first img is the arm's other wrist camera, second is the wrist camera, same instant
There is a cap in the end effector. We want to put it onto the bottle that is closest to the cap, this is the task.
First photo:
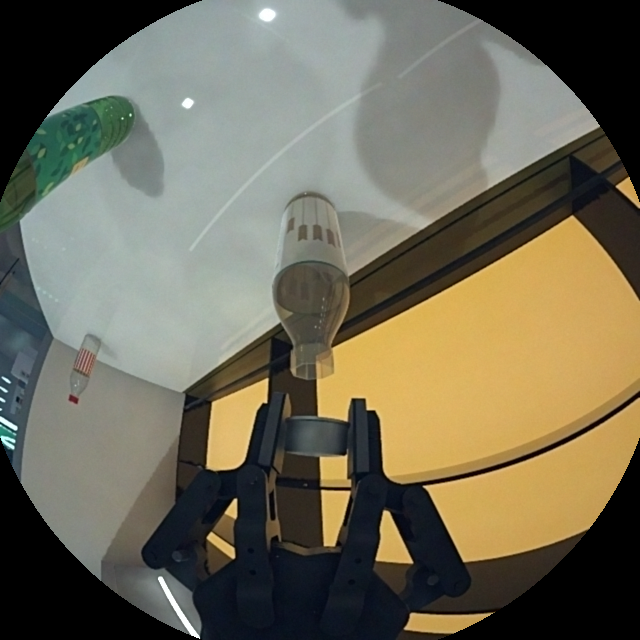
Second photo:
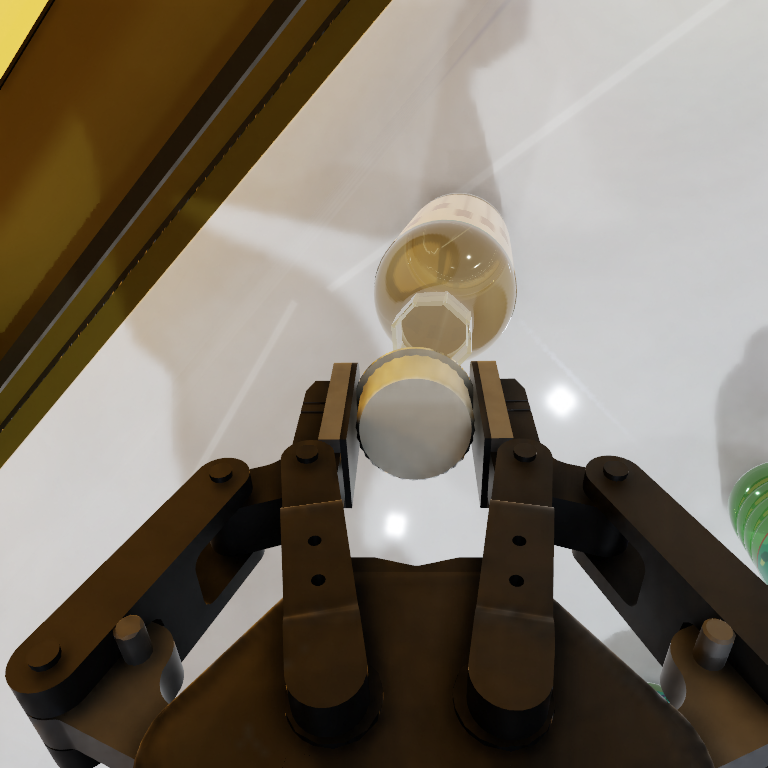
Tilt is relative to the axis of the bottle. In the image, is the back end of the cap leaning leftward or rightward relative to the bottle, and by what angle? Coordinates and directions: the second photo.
Rightward, 7°
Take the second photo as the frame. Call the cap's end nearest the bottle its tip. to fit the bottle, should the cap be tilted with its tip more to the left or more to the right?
right
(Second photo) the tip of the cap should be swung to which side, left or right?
right
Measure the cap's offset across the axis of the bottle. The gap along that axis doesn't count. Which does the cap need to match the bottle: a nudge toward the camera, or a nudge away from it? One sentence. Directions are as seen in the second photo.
It needs a nudge toward the camera.
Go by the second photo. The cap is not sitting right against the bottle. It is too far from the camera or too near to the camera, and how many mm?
Too far from the camera, by 8.4 mm.
